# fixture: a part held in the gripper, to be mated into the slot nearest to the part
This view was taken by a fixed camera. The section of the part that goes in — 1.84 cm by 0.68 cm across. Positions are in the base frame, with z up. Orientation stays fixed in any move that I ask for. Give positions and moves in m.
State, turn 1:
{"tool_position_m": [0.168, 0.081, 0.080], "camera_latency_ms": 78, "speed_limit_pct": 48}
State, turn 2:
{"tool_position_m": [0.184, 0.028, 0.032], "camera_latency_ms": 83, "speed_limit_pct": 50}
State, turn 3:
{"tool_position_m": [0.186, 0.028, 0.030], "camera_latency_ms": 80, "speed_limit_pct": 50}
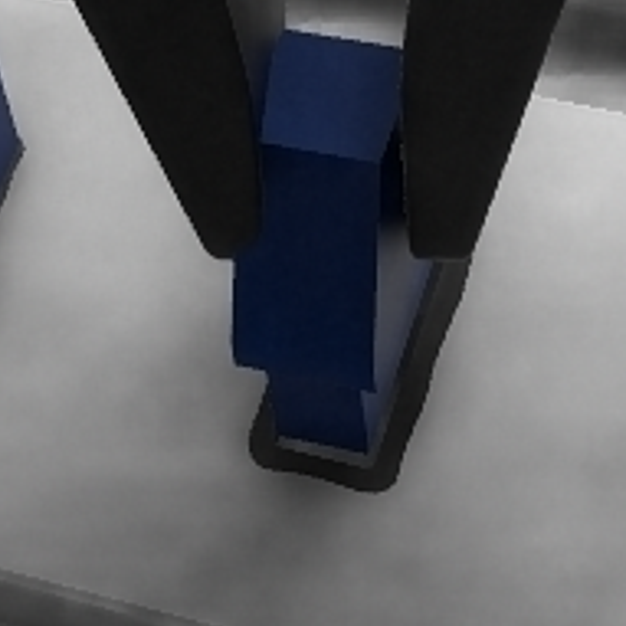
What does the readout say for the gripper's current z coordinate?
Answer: 0.030 m

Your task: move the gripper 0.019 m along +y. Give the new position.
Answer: [0.186, 0.047, 0.030]

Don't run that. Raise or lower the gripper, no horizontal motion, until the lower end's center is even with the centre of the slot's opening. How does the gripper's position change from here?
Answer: [0.000, 0.000, -0.001]
